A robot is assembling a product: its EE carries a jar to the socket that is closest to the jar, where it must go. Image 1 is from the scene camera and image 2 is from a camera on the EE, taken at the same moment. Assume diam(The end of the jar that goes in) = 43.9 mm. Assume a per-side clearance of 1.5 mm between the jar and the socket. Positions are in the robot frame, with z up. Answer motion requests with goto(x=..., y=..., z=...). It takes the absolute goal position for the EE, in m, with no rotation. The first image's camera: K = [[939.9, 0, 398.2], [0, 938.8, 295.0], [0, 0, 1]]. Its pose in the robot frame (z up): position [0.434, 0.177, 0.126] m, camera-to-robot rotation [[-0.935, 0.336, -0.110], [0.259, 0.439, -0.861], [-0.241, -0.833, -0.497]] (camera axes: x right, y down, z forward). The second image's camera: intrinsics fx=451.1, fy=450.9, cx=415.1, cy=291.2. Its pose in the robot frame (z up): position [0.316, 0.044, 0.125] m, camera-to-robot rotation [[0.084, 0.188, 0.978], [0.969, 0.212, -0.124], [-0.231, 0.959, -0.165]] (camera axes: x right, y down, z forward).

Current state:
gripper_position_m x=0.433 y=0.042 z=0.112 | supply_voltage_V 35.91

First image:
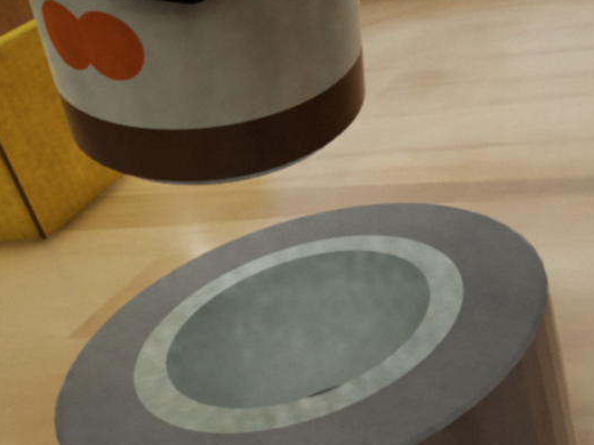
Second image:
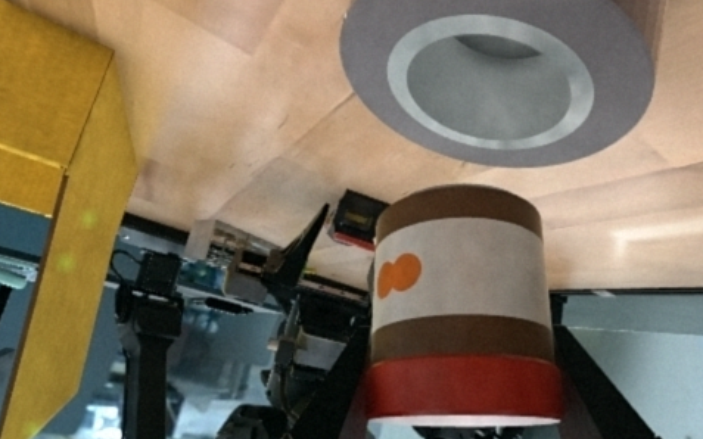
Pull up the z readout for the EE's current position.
0.112 m

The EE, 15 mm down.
goto(x=0.433, y=0.042, z=0.097)
